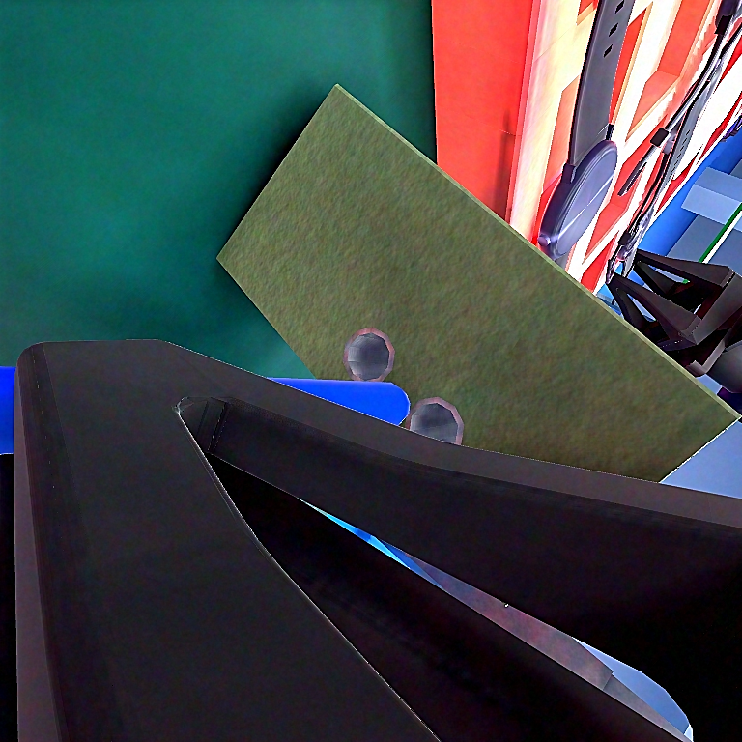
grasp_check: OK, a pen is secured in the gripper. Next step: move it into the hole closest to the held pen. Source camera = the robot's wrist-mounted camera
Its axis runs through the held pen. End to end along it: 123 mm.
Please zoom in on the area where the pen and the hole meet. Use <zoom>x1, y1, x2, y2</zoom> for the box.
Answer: <zoom>340, 330, 490, 480</zoom>
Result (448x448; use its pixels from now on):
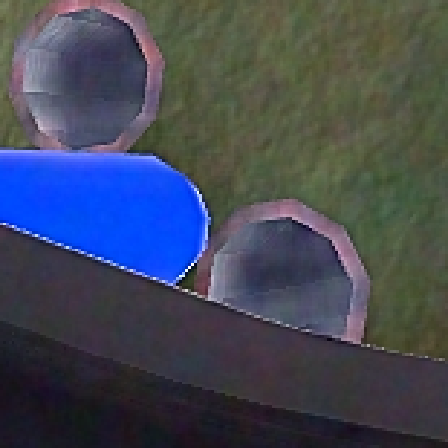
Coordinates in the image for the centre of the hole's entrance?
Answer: (278, 293)
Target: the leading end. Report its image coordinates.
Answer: (171, 225)
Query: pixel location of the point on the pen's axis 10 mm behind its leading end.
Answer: (49, 227)
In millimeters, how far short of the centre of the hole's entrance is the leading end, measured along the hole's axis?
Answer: 9.0 mm
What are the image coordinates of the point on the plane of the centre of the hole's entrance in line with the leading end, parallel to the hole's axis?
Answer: (231, 221)
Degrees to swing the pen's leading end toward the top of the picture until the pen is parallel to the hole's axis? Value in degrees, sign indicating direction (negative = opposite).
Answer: 3
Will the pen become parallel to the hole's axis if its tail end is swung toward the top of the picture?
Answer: no
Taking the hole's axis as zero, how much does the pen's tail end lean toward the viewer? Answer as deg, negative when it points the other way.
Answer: -15
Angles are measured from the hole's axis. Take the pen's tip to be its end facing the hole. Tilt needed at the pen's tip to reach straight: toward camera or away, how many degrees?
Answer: Away, 15°
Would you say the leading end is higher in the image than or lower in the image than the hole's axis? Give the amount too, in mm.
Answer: higher, 4.8 mm
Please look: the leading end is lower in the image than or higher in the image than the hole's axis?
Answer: higher
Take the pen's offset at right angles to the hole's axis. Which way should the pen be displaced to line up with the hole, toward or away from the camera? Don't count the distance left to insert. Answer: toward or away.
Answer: toward
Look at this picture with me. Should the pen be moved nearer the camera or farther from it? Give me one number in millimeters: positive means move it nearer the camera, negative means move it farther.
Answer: +2.5 mm
